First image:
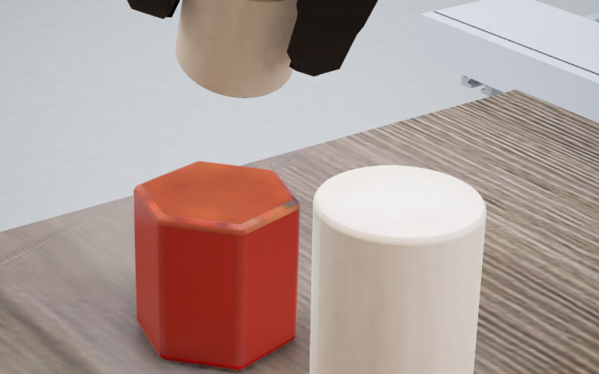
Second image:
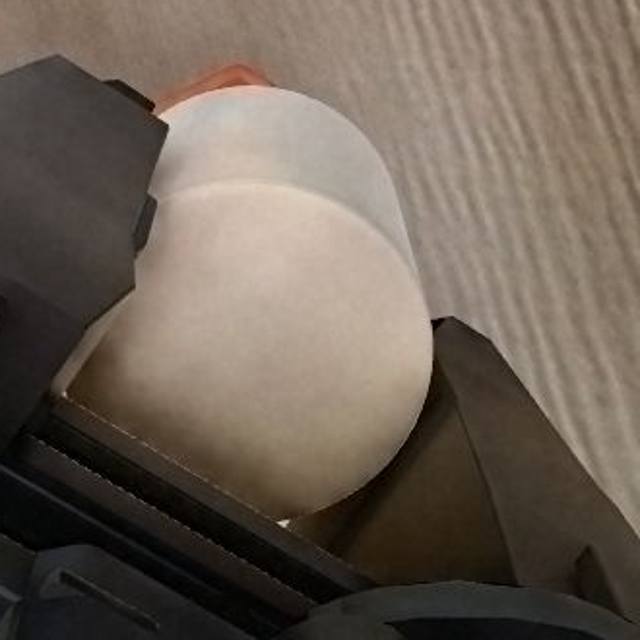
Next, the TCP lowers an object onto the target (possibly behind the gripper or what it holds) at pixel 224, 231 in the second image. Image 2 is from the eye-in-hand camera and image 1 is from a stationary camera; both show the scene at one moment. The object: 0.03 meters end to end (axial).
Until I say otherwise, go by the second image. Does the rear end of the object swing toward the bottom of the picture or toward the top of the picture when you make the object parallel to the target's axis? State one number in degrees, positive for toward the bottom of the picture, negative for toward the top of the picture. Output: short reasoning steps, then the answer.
Leading end at (250, 228)
20 mm back along its center line: (252, 310)
If it were straight, that would be at (247, 209)
The difference has a component of 99.8 px toward the bottom of the picture
At about 12.07 px/mm, that's 99.8 / 12.07 = 8.3 mm
Its rear end leans asin(8.3 / 20) = 25° that way, so its leading end points toward the top of the picture
Answer: -25
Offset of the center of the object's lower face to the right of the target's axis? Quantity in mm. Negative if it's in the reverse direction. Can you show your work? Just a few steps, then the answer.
Leading end at (250, 228), target at (224, 231)
Gap along the axis ≈ 36.3 mm
Pushed straight on, it lands at (255, 253)
Its miss has a component of 31.1 px right
Scale that way ≈ 8.25 px/mm
Offset = 31.1 / 8.25 = 3.8 mm
Answer: 3.8
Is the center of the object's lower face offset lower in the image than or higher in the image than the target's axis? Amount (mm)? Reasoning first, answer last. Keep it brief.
Leading end at (250, 228), target at (224, 231)
Gap along the axis ≈ 36.3 mm
Pushed straight on, it lands at (255, 253)
Its miss has a component of 21.5 px toward the bottom of the picture
Scale that way ≈ 8.27 px/mm
Offset = 21.5 / 8.27 = 2.6 mm
Answer: 2.6 mm lower
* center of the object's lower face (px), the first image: (234, 56)
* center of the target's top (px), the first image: (216, 191)
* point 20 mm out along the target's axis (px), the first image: (216, 117)
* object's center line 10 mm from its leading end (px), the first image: (241, 25)
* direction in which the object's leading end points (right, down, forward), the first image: [-0.19, 0.67, 0.72]
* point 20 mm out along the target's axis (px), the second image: (218, 216)
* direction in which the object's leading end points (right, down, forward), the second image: [-0.05, -0.24, 0.97]
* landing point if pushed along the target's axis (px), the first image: (233, 193)
